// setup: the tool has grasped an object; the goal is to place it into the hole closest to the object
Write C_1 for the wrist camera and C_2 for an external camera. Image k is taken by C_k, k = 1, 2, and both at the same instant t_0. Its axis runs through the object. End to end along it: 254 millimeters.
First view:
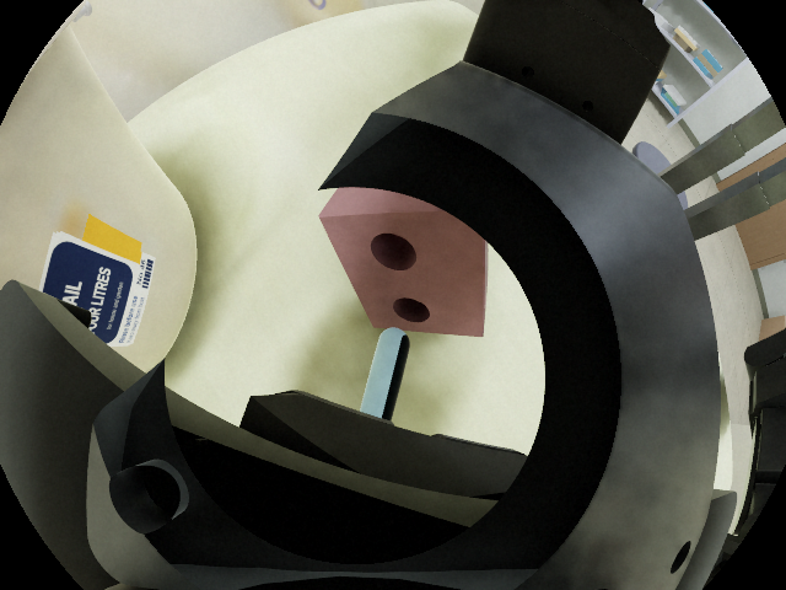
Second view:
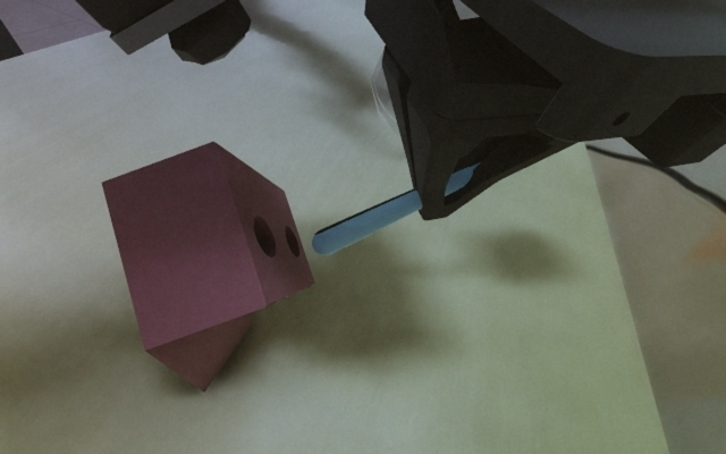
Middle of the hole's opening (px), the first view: (411, 310)
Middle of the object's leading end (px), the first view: (397, 331)
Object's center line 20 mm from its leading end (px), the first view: (386, 370)
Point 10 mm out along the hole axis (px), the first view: (405, 330)
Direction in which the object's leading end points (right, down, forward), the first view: [0.22, -0.68, 0.69]
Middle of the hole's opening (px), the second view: (292, 241)
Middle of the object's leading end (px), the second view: (313, 247)
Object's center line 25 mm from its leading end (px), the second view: (358, 227)
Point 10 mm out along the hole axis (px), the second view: (312, 234)
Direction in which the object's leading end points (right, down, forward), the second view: [-0.90, 0.41, 0.14]
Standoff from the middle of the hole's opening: 7.6 mm
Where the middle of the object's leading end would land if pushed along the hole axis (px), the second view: (299, 252)
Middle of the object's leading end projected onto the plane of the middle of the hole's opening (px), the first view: (401, 317)
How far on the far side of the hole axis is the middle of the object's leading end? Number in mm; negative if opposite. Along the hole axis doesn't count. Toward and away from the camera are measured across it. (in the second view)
+5.1
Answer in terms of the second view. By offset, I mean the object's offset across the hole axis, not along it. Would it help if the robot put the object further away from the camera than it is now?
No
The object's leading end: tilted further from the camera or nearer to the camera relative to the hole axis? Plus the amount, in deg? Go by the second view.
Further, 7.5°
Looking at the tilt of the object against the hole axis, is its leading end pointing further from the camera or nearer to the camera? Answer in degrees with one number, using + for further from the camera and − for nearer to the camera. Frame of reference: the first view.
+8.7
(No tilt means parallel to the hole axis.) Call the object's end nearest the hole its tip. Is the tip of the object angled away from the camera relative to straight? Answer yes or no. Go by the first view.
yes
